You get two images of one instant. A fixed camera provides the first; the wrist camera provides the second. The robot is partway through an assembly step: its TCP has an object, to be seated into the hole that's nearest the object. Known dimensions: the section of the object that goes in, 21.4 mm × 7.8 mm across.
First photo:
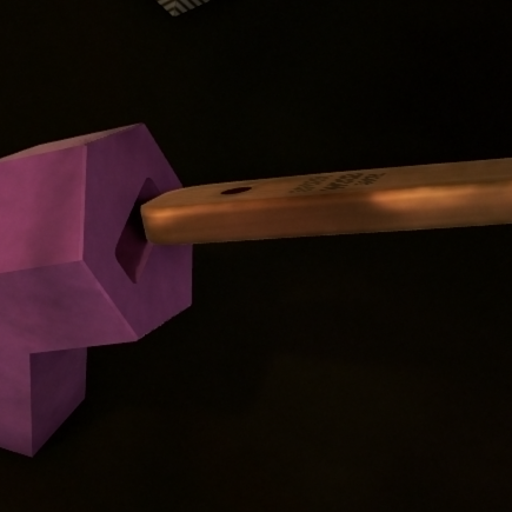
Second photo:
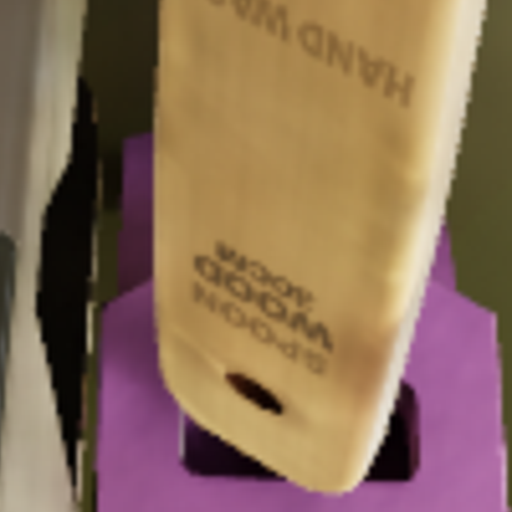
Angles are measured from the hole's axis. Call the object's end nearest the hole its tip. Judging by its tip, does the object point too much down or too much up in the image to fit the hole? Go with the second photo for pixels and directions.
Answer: down
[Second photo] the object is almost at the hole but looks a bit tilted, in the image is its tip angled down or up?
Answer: its tip is angled down.
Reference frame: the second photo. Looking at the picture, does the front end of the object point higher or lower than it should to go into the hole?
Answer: lower
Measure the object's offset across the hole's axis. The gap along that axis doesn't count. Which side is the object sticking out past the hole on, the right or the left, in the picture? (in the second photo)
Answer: left
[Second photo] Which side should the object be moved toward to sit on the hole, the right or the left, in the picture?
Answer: right
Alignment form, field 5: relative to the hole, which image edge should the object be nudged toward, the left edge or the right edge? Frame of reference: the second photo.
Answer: Right edge
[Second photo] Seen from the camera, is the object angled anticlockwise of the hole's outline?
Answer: No
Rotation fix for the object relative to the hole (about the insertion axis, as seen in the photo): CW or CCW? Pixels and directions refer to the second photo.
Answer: CCW
